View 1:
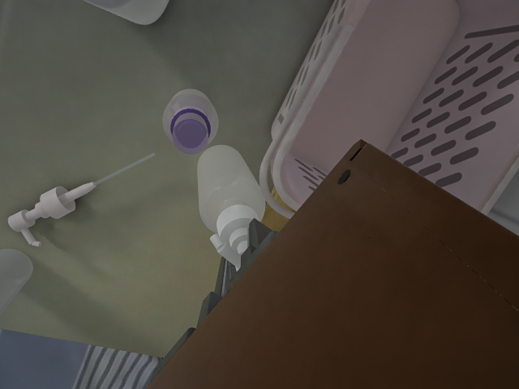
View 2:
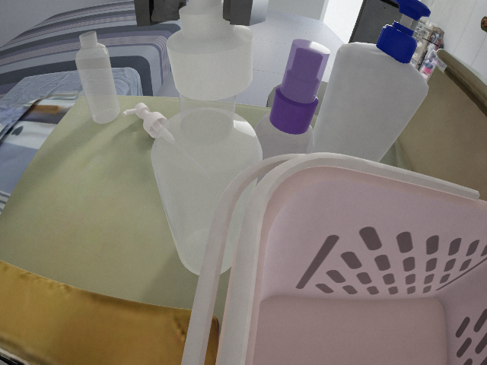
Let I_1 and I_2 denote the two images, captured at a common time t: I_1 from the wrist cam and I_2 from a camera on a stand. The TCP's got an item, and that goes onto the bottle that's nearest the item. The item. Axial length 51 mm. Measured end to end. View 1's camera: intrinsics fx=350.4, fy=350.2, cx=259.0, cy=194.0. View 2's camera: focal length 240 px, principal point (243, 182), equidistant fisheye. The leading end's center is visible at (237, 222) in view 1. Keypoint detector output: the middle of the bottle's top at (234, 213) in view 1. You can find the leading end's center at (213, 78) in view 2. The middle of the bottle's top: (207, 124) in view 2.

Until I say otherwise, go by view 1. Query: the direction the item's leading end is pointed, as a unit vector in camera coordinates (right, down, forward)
[-0.20, -0.43, 0.88]
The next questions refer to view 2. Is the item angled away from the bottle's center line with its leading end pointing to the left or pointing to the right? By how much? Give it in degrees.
6 deg right
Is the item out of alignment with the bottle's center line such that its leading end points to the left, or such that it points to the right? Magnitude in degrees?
6 deg right
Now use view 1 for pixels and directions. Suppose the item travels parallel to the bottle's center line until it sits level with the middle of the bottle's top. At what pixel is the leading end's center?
(234, 211)
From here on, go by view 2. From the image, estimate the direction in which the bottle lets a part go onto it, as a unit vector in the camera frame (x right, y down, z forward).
[-0.12, 0.61, 0.78]
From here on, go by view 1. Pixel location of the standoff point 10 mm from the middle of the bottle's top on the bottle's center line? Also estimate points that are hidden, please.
(236, 219)
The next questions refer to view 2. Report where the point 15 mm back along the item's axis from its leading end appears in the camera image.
(210, 36)
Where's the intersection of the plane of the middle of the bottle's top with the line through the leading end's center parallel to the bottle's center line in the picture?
(211, 122)
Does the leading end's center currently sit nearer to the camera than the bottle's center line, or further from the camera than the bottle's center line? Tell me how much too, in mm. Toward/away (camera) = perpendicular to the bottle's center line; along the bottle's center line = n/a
1.0 mm further
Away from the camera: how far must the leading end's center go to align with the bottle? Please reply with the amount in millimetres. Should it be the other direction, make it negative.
-1.0
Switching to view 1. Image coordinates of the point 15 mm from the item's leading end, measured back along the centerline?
(241, 235)
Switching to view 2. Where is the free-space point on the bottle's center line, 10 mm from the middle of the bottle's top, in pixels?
(207, 101)
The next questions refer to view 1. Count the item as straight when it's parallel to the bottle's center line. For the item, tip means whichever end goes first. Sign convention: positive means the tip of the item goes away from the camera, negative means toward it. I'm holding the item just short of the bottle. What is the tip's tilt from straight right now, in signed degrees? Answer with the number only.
-7
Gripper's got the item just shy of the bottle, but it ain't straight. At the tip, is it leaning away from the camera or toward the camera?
Toward
